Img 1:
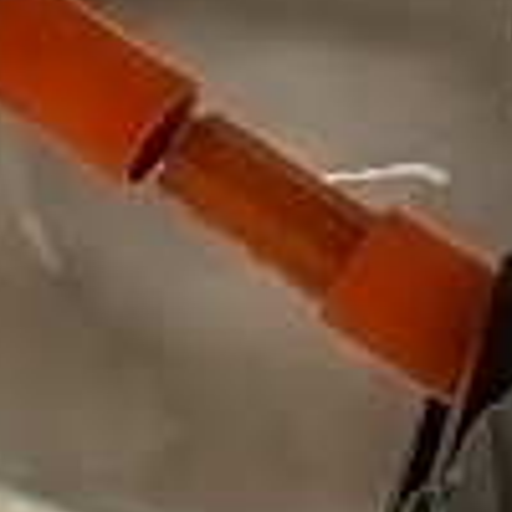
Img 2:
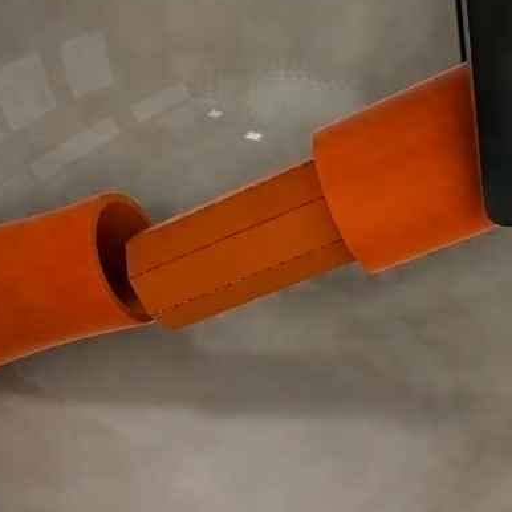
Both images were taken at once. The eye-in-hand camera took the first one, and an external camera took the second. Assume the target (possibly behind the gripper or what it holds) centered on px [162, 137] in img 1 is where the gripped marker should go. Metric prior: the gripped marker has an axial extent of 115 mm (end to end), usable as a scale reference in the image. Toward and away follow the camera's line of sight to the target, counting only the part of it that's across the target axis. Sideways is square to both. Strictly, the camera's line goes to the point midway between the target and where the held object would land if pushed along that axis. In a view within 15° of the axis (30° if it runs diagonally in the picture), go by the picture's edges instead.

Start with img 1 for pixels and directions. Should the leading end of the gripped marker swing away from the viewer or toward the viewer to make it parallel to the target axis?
Toward
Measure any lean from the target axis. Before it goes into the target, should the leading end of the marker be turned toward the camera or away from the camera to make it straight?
toward
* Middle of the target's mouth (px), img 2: [132, 257]
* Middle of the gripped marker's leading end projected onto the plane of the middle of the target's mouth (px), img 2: [136, 286]
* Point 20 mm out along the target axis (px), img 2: [270, 220]
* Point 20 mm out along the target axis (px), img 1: [291, 221]
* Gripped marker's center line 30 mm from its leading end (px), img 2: [370, 192]
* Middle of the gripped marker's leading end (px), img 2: [157, 281]
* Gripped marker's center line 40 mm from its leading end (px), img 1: [444, 319]
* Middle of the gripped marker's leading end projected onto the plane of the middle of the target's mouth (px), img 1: [167, 140]
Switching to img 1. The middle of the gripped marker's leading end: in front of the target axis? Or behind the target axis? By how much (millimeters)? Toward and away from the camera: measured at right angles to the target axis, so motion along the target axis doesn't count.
Behind, 3.8 mm
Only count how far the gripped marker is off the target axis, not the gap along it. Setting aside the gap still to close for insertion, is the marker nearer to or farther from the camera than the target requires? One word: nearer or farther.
farther
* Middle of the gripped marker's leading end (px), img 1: [187, 154]
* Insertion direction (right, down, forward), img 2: [-0.93, 0.19, 0.32]
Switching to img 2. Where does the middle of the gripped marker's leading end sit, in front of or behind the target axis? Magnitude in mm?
In front, 1.1 mm
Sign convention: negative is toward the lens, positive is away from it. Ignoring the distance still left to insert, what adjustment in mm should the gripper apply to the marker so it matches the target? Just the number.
1.1
